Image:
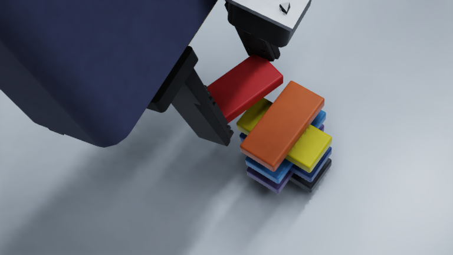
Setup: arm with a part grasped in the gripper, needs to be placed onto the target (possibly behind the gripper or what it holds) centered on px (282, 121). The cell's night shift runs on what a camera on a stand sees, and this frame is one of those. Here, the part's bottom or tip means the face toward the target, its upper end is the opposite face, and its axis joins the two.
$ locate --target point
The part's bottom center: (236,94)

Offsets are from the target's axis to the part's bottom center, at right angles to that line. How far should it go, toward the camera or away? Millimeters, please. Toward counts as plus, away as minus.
+17 mm
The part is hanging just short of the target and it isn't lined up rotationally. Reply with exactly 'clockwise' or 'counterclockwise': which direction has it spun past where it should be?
clockwise
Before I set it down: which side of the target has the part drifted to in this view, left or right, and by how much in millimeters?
Left, 20 millimeters
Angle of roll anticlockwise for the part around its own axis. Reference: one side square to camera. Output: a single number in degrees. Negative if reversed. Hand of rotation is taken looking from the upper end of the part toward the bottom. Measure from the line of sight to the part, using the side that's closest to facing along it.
32.1
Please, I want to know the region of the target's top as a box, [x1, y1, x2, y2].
[238, 78, 325, 167]
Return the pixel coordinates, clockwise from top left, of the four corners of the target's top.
(290,78), (325,97), (273,167), (238,145)
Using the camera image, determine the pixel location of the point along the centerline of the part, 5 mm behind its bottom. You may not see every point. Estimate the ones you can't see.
(236,89)
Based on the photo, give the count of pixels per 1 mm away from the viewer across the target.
1.9
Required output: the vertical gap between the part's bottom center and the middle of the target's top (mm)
2
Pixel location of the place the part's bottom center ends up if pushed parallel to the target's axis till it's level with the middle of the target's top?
(237,96)
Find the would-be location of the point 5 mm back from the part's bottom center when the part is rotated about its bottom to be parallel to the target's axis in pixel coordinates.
(235,89)
